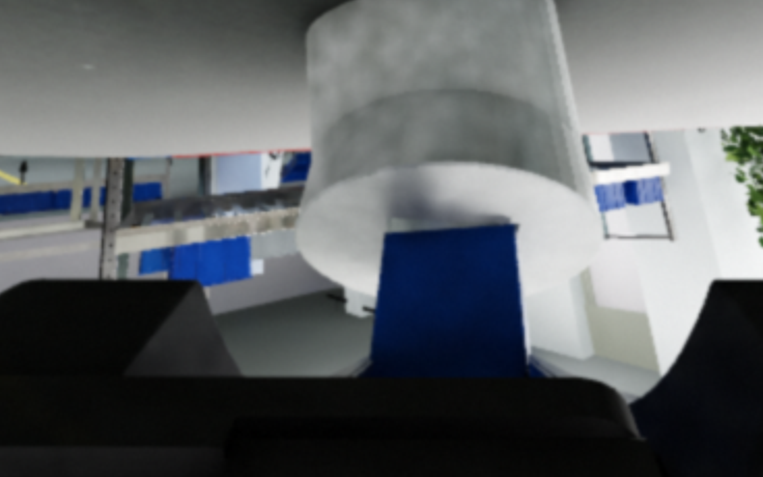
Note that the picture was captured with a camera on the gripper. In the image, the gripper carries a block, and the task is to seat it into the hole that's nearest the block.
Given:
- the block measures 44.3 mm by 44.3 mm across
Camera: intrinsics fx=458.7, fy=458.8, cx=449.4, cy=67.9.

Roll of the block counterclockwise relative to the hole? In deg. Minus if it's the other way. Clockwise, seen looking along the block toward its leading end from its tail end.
14
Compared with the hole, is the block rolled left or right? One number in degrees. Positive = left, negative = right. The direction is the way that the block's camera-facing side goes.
14
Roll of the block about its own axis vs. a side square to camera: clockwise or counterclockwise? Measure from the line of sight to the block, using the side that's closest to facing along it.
Counterclockwise
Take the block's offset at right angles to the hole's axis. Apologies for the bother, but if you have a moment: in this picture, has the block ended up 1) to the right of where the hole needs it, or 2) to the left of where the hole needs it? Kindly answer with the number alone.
1
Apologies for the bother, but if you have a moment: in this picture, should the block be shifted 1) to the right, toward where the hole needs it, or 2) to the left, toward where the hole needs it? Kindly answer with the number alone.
2
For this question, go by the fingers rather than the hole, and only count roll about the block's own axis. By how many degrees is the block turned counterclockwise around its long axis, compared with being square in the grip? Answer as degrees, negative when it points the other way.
10
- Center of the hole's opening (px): (448, 251)
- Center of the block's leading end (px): (458, 256)
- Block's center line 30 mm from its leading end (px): (458, 349)
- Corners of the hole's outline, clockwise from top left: (386, 218), (520, 223), (500, 278), (388, 274)
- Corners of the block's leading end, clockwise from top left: (383, 232), (514, 223), (523, 276), (413, 283)
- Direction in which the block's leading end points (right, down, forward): [0.01, -0.70, 0.72]
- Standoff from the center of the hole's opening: 1.8 mm
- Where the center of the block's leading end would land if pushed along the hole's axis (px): (458, 251)
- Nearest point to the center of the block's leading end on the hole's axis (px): (448, 255)
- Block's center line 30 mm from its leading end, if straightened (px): (459, 349)
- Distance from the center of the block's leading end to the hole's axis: 3.6 mm
